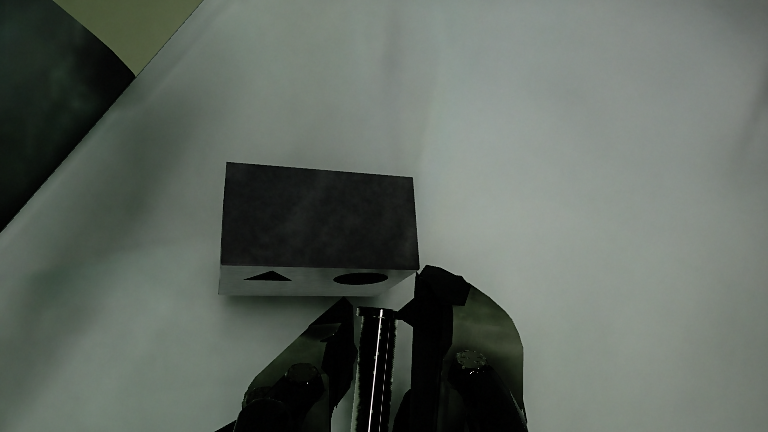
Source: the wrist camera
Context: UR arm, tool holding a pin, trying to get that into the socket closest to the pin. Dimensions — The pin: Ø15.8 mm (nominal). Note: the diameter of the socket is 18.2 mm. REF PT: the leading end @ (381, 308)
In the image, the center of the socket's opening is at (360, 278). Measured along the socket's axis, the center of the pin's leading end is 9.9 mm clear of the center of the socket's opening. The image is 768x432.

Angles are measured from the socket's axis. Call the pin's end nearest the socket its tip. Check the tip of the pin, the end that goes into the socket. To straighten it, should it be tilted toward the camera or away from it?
Away from it
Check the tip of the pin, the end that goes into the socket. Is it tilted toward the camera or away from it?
Toward the camera
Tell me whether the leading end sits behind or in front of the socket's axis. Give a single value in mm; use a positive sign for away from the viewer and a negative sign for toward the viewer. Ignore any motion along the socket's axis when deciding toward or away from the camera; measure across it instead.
2.1
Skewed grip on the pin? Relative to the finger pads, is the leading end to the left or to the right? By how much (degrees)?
right, 4 degrees
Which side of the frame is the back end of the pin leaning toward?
Left
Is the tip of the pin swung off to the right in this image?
Yes.
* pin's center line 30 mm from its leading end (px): (372, 403)
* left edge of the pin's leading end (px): (357, 306)
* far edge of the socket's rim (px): (361, 284)
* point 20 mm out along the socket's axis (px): (363, 340)
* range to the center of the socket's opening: 17.5 cm
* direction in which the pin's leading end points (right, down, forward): [0.09, -0.97, 0.20]
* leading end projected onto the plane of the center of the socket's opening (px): (379, 279)
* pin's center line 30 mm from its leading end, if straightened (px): (385, 404)
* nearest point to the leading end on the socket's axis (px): (361, 308)
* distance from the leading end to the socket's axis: 6.6 mm
